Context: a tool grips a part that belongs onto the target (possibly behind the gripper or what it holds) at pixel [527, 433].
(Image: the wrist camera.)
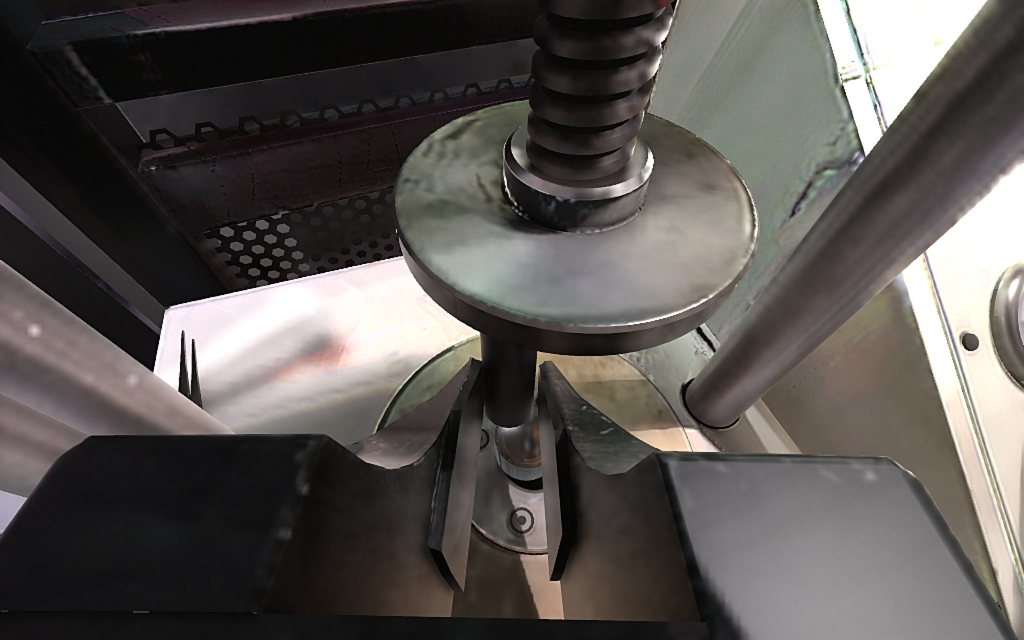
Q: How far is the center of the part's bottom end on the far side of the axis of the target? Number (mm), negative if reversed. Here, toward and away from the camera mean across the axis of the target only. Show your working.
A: Bottom at (508, 407), target at (527, 433)
Gap along the axis ≈ 4.3 mm
Pushed straight on, it lands at (508, 412)
Its miss has a component of 18.8 px away from the camera
Scale that way ≈ 2.55 px/mm
Offset = 18.8 / 2.55 = 7.4 mm
Answer: 7.4
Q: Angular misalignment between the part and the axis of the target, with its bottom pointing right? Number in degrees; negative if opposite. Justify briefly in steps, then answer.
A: Bottom at (508, 407)
30 mm back along its center line: (509, 353)
If it were straight, that would be at (509, 367)
The difference has a component of 1.7 px left
At about 3.16 px/mm, that's 1.7 / 3.16 = 0.5 mm
Its top leans asin(0.5 / 30) = 1° that way, so its bottom points right
Answer: 1
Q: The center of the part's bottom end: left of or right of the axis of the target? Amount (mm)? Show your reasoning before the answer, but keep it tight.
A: Bottom at (508, 407), target at (527, 433)
Gap along the axis ≈ 4.3 mm
Pushed straight on, it lands at (508, 412)
Its miss has a component of 20.2 px left
Scale that way ≈ 2.69 px/mm
Offset = 20.2 / 2.69 = 7.5 mm
Answer: 7.5 mm left
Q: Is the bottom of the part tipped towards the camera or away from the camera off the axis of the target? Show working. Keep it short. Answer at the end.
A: If it were straight, the part would be seen about 25° from end-on
It's seen about 35° from end-on
Its top leans 35 - 25 = 10° away from the camera, so its bottom points towards the camera
Answer: towards
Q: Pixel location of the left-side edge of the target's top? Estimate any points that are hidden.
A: (494, 430)
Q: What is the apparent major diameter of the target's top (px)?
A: 66
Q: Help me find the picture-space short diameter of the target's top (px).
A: 63
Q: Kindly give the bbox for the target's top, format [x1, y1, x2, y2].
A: [495, 402, 560, 466]
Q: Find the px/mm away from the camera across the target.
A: 2.6
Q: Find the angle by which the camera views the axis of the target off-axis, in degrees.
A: 21
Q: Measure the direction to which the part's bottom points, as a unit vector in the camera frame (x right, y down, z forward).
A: [-0.01, 0.73, 0.68]
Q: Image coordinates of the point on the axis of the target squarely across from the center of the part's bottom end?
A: (528, 428)
